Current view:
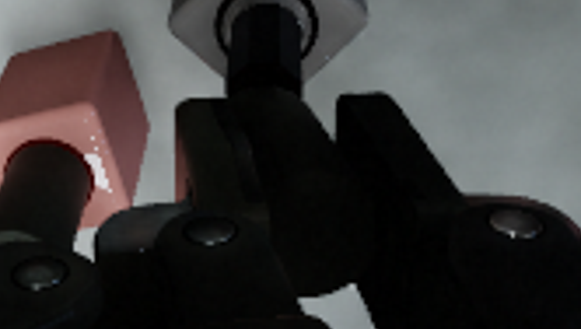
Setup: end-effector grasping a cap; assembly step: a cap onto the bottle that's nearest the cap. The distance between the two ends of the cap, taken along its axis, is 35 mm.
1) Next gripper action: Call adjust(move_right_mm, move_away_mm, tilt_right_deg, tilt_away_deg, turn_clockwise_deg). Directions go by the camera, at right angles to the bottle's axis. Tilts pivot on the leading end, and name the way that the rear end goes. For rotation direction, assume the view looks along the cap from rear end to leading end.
adjust(0.2, 0.1, -10, 6, 0)
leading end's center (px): (261, 140)
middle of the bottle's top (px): (263, 98)
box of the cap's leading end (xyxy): [203, 85, 319, 194]
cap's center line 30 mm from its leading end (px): (303, 221)
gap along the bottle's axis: 15.6 mm
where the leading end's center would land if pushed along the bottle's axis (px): (262, 98)
